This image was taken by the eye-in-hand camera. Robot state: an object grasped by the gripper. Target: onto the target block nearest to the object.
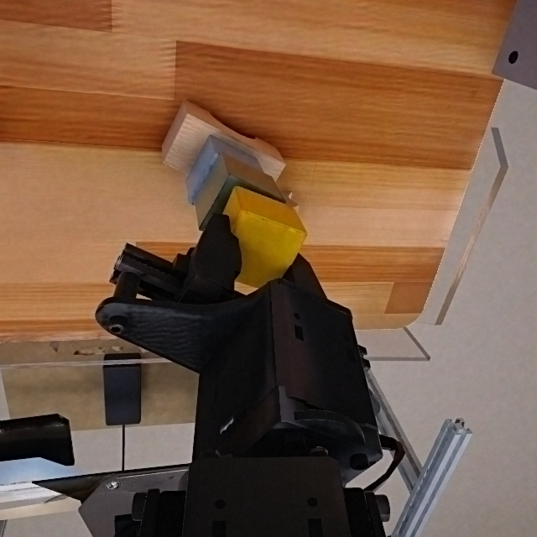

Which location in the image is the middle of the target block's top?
(242, 216)

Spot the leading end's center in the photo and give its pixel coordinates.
(251, 224)

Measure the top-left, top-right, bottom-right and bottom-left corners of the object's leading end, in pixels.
(234, 183), (294, 206), (266, 262), (209, 242)

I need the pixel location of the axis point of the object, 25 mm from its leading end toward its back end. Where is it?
(259, 250)

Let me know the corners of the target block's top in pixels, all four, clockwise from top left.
(229, 173), (288, 201), (255, 254), (197, 230)

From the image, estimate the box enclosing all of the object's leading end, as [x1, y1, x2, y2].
[209, 183, 294, 262]

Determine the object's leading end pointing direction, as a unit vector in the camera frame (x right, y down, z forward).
[-0.15, -0.48, 0.86]

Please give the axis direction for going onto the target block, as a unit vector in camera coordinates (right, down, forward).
[-0.20, -0.53, 0.82]

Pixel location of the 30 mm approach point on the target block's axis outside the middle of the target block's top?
(255, 249)

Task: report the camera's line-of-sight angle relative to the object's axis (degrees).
25 degrees

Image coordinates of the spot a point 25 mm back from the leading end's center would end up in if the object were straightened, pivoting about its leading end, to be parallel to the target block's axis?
(262, 253)

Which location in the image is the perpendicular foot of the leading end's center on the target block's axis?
(244, 220)

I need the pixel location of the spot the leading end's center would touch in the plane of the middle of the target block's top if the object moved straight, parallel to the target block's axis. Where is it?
(249, 220)

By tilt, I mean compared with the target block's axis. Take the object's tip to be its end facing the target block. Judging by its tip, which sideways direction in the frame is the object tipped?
Right

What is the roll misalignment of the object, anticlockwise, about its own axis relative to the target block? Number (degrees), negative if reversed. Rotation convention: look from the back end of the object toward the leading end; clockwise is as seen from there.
+6

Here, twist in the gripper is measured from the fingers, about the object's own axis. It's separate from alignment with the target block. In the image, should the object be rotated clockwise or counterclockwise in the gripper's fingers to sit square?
clockwise

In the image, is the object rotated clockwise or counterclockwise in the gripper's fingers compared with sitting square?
counterclockwise

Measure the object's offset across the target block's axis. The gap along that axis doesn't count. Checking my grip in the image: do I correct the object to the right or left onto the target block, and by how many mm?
Left, 2.2 mm

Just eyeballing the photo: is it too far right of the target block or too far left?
It's too far right.

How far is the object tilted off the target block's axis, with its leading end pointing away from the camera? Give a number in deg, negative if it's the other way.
+5

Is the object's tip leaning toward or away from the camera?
It's leaning away from the camera.

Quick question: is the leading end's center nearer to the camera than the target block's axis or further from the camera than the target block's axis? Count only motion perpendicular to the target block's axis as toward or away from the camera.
Further

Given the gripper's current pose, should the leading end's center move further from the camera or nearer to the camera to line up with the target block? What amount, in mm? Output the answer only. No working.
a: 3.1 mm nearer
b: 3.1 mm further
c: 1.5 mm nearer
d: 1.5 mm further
a
